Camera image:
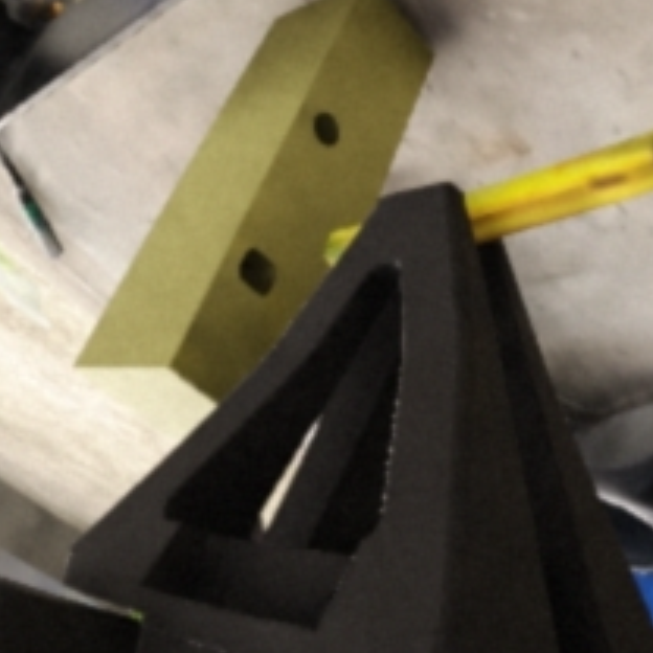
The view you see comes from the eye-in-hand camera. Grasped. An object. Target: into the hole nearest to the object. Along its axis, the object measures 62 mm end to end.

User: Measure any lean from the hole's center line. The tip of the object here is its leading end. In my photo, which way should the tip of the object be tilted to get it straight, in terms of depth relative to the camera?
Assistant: Away from the camera
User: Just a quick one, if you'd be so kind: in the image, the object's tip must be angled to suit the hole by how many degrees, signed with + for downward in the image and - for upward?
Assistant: -4°
